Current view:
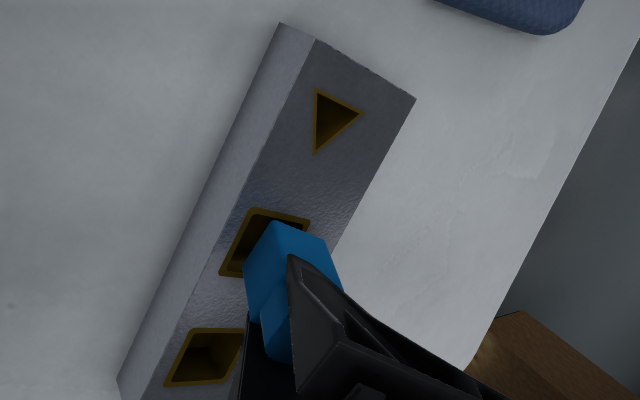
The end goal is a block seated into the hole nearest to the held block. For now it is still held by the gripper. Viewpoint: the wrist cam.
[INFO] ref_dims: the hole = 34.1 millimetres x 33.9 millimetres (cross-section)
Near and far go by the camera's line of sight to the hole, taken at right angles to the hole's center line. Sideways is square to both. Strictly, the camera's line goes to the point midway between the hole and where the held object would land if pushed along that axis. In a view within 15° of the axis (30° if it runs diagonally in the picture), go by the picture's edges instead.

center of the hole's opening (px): [266, 246]
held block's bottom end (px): [283, 254]
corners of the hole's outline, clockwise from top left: [253, 213], [304, 224], [277, 276], [224, 270]
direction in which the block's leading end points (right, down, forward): [-0.23, -0.50, 0.83]
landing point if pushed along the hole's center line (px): [274, 243]
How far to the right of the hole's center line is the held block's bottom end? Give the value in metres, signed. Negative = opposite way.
0.005
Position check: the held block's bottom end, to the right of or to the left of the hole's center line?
right
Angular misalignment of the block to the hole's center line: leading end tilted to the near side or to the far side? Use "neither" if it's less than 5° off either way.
far side
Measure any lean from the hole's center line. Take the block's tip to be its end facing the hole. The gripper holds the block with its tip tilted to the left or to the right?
The tip is tilted to the right.
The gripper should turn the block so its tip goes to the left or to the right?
So the tip goes to the left.
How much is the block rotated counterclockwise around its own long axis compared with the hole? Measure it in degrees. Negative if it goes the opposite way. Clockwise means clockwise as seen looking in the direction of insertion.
-1.7
